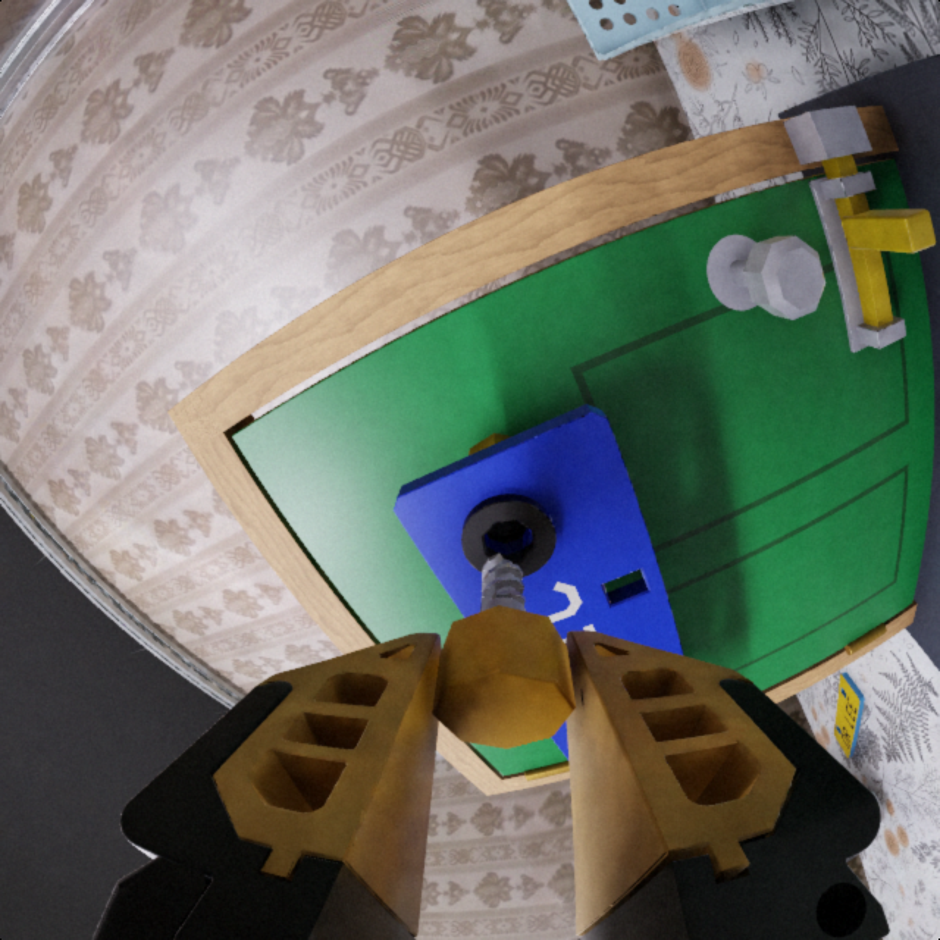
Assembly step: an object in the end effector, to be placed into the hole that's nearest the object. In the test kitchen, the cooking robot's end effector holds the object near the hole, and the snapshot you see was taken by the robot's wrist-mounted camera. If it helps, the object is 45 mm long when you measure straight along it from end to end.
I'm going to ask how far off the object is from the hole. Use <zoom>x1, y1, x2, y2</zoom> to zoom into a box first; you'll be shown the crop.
<zoom>380, 440, 610, 670</zoom>
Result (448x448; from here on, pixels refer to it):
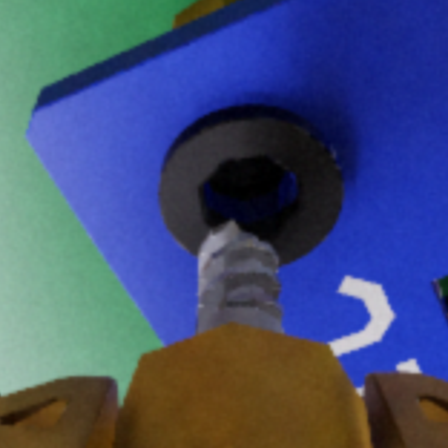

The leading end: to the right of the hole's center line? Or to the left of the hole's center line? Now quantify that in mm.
left, 1.9 mm

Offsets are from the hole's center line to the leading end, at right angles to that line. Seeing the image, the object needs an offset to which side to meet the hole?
The right

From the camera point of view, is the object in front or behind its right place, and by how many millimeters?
Behind, 5.8 mm

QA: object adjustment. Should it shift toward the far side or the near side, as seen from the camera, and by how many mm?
Near side, 5.8 mm

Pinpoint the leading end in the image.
[238, 248]

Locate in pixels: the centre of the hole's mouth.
[251, 199]

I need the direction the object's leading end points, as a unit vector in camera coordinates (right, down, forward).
[0.05, -0.42, 0.91]

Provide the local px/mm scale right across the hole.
7.8

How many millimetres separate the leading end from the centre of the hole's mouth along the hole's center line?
2.6 mm

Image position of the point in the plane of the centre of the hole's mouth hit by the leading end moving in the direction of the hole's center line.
[238, 236]

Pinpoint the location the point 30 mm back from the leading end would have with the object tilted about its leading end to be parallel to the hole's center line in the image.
[243, 420]
